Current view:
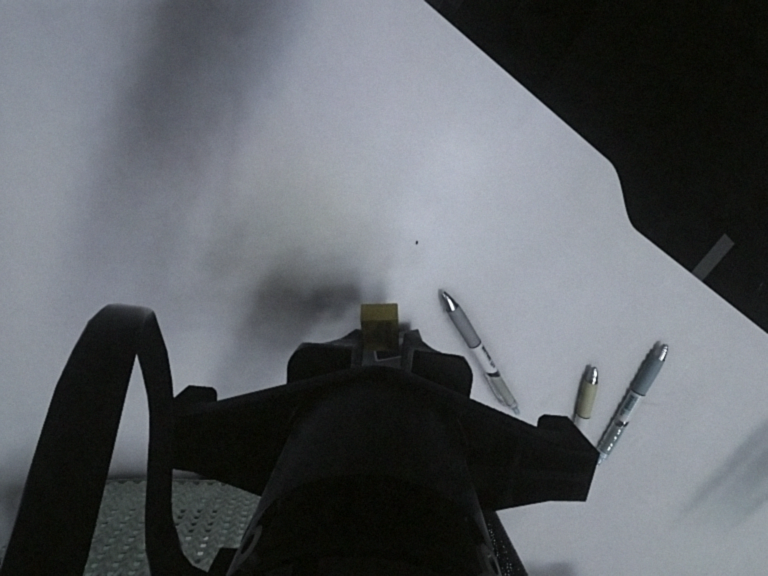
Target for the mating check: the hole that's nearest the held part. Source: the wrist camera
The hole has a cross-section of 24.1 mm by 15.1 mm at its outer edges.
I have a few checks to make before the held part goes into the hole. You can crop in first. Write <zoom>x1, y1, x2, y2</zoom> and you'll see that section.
<zoom>330, 270, 460, 400</zoom>
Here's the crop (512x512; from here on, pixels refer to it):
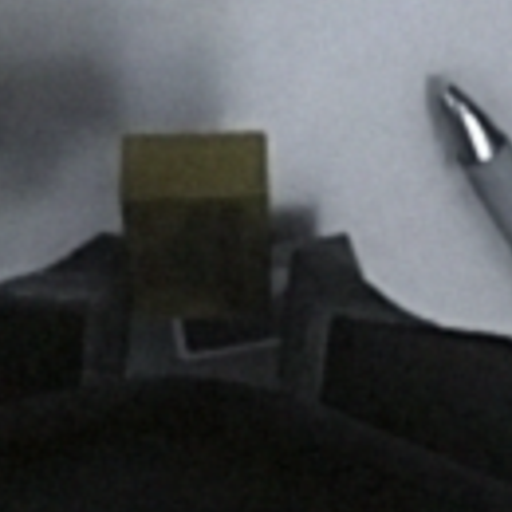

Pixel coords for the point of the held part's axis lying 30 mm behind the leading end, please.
(195, 173)

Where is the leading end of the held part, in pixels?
(203, 287)

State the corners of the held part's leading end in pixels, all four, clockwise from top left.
(138, 257), (266, 252), (271, 317), (136, 323)

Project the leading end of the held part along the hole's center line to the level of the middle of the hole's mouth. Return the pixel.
(207, 358)

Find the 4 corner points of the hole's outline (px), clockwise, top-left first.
(174, 290), (302, 269), (323, 331), (187, 354)

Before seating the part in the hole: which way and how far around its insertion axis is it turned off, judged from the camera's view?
clockwise 9°

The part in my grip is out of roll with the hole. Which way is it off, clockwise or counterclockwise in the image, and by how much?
Clockwise, by 9°.

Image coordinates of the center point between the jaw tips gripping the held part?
(200, 301)

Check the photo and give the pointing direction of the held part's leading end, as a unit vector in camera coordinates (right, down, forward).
[0.03, 0.68, 0.73]

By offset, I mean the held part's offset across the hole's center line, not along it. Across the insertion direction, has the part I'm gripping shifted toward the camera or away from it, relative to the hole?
It has shifted toward the camera.

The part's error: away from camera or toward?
Toward the camera.

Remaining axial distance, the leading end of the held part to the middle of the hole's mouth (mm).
17.9 mm

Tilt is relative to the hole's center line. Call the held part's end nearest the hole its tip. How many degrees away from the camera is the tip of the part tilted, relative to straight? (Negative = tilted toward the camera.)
9°

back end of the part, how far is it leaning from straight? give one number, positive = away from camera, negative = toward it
-9°

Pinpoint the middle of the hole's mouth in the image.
(247, 310)

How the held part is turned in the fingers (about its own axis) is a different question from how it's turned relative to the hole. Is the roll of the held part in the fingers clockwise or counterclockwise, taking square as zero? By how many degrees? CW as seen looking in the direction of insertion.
counterclockwise, 5°
